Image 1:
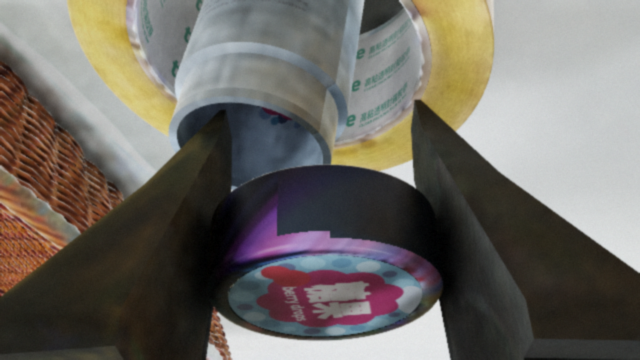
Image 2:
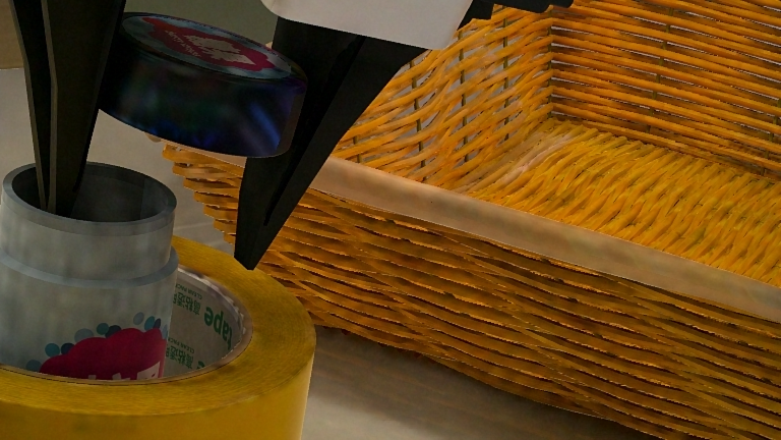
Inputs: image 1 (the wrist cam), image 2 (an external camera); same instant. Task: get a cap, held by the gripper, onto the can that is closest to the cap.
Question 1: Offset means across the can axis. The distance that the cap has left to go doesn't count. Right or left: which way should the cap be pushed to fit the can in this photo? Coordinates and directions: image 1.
It should be pushed to the left.
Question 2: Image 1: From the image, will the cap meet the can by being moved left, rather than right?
Yes
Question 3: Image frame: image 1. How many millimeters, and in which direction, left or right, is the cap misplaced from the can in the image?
20 mm, right
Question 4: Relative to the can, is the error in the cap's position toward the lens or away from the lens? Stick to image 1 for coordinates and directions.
Toward the lens
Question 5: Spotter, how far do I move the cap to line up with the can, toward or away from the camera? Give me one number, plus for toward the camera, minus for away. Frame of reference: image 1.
-4 mm
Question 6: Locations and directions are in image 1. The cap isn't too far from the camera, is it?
No, it isn't.
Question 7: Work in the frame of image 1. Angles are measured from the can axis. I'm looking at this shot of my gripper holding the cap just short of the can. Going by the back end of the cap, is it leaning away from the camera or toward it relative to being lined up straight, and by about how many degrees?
Toward the camera, 3.1°
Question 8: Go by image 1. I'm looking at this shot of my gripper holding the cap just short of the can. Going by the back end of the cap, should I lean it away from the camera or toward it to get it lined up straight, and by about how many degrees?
Away from the camera, 3.1°
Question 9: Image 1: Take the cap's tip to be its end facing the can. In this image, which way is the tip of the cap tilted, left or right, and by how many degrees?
Left, 8.8 degrees
